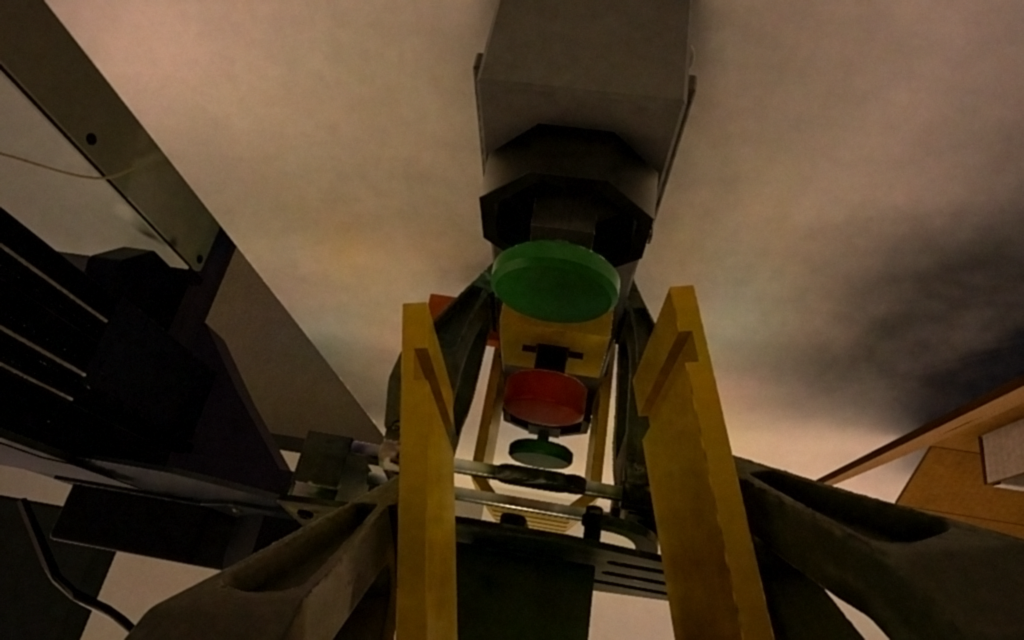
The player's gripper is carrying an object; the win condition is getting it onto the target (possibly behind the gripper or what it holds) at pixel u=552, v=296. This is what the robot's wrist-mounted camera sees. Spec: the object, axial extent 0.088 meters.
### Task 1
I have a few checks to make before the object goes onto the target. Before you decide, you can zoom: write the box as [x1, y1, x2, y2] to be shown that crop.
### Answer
[140, 30, 750, 640]
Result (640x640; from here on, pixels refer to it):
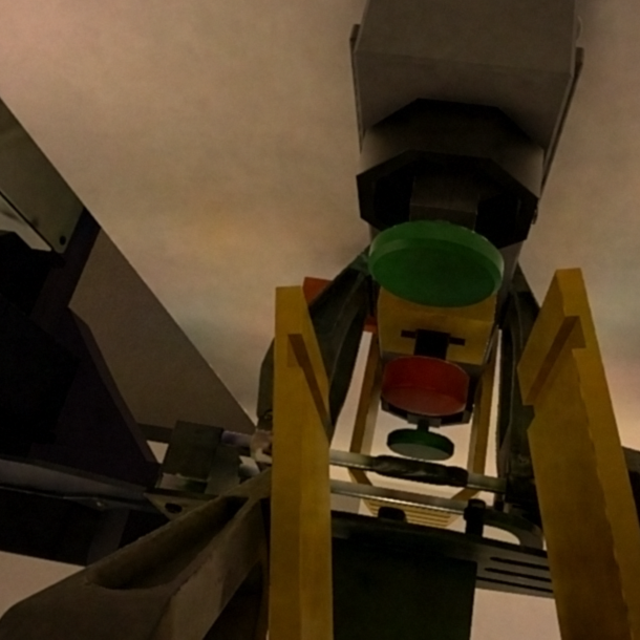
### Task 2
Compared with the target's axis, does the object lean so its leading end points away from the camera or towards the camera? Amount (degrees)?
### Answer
away, 2 degrees
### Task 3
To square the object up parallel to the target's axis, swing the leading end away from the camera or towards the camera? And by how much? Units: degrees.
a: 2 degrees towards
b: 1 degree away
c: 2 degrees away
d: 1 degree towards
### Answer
a
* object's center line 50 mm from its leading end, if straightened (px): (387, 567)
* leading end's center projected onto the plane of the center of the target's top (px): (433, 276)
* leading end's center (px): (425, 332)
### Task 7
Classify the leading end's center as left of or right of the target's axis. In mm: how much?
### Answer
right, 0.1 mm
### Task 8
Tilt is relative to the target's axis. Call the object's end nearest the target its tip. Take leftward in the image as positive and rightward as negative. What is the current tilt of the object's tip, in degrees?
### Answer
13°
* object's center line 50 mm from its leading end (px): (447, 569)
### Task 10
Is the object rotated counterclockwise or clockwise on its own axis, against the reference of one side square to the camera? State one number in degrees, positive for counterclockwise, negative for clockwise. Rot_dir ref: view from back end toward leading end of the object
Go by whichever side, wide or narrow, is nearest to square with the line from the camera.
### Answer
-4
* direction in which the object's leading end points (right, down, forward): [-0.06, -0.88, 0.46]
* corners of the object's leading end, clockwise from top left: (275, 286), (581, 266), (535, 366), (308, 380)
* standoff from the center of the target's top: 14.4 mm
